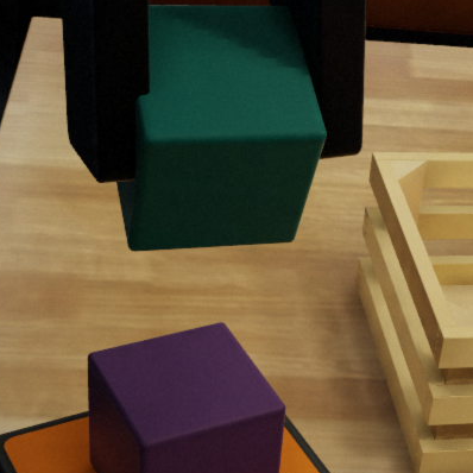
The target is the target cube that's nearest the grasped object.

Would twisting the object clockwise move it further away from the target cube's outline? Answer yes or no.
Yes
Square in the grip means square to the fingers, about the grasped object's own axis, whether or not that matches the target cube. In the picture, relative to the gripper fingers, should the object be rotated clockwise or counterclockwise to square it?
It should be rotated counterclockwise.
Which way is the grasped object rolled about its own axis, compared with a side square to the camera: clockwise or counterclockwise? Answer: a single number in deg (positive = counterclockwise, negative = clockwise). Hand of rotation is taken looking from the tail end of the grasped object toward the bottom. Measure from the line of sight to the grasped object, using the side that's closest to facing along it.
+19
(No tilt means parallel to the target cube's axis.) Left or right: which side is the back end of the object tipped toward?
Right
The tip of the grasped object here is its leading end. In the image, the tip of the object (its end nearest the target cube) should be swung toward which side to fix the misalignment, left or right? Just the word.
right
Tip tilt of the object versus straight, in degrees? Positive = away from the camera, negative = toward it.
+19°
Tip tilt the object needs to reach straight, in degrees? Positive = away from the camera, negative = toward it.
-19°
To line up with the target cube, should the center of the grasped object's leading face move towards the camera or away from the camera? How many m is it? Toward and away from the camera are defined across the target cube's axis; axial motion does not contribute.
towards, 0.0064 m
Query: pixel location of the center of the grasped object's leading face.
(198, 183)
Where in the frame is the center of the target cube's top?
(185, 378)
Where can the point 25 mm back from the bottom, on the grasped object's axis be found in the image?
(221, 68)
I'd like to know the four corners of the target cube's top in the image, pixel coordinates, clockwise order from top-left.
(84, 350), (224, 318), (289, 406), (141, 446)
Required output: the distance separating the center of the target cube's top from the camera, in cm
21.6 cm
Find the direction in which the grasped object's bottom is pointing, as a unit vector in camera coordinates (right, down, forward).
[-0.24, 0.54, 0.81]
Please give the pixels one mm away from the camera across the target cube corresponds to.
3.9
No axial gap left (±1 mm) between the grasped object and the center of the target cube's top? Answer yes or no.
no
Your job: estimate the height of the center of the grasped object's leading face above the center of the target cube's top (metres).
0.0335 m
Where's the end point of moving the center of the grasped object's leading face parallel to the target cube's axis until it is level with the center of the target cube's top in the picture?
(191, 354)
